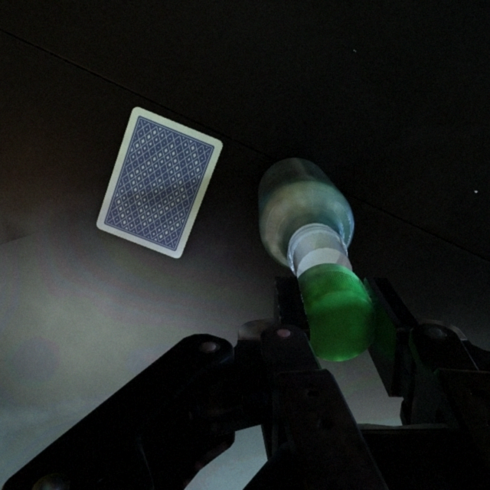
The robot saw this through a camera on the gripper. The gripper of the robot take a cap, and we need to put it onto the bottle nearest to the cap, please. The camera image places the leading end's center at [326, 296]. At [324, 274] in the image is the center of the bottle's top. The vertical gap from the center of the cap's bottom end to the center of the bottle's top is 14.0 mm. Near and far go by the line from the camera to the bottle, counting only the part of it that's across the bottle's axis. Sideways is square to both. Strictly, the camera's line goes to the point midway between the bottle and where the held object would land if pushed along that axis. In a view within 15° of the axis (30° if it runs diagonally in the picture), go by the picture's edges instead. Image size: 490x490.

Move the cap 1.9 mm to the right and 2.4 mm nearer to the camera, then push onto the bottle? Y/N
No. Swing the cap's back end 3 deg nearer to the camera, pivoting on its leading end. Then make that move, and slide it straight on.
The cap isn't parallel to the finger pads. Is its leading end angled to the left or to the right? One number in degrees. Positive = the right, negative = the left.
0
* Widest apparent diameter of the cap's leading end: 72 px
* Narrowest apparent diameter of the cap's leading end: 64 px
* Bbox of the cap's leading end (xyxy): [290, 262, 362, 327]
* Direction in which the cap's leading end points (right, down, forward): [-0.01, -0.33, 0.94]
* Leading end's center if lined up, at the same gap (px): [329, 288]
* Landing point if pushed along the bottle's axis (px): [321, 281]
